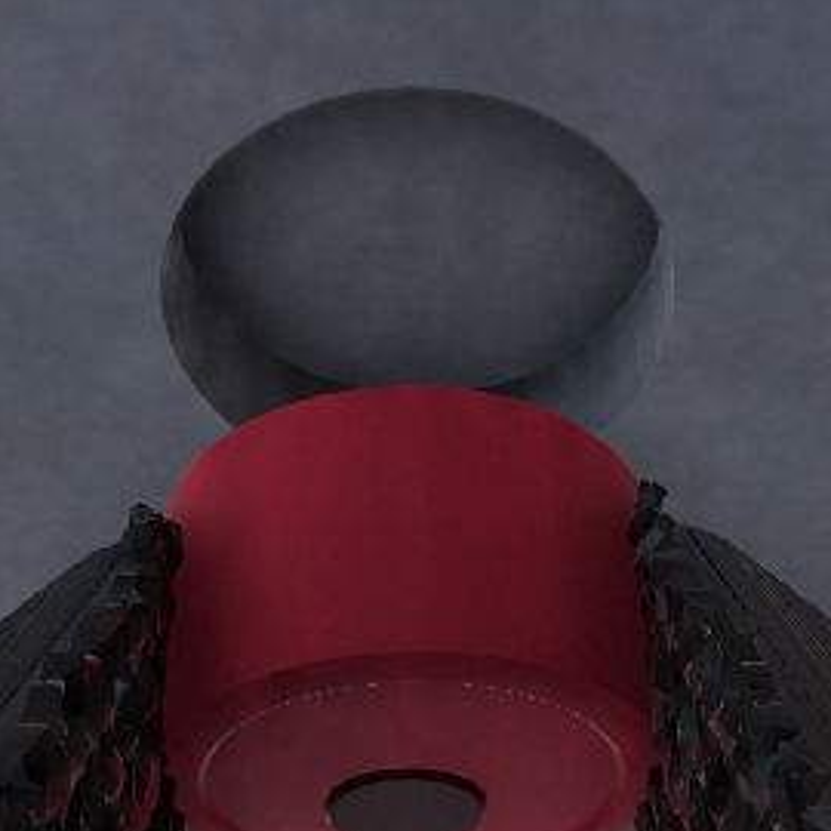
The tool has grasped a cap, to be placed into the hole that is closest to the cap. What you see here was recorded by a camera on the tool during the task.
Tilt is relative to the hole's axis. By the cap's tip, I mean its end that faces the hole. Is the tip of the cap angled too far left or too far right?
Too far left

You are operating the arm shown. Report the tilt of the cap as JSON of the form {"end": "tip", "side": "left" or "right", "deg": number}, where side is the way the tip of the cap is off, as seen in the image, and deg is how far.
{"end": "tip", "side": "left", "deg": 2}

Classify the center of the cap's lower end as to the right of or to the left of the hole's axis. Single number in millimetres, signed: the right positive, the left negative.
-0.4

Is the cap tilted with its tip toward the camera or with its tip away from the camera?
It's tilted 10° with its tip toward the camera.

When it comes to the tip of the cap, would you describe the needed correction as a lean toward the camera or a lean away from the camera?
Away

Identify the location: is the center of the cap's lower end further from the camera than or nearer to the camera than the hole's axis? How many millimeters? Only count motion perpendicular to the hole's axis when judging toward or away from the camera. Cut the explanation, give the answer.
further, 0.4 mm
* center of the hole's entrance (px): x=417, y=305
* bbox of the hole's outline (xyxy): [160, 88, 673, 488]
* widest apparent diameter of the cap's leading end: 484 px
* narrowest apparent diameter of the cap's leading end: 273 px
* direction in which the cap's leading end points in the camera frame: [-0.03, -0.82, 0.58]
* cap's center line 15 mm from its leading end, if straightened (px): x=403, y=706
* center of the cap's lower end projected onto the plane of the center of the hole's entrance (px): x=412, y=309
